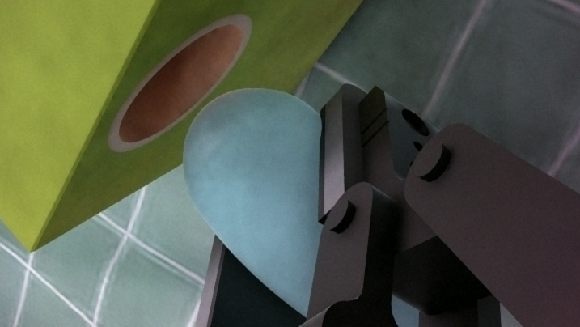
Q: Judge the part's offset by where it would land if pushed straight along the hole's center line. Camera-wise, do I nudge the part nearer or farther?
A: nearer

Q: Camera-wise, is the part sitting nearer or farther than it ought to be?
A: farther
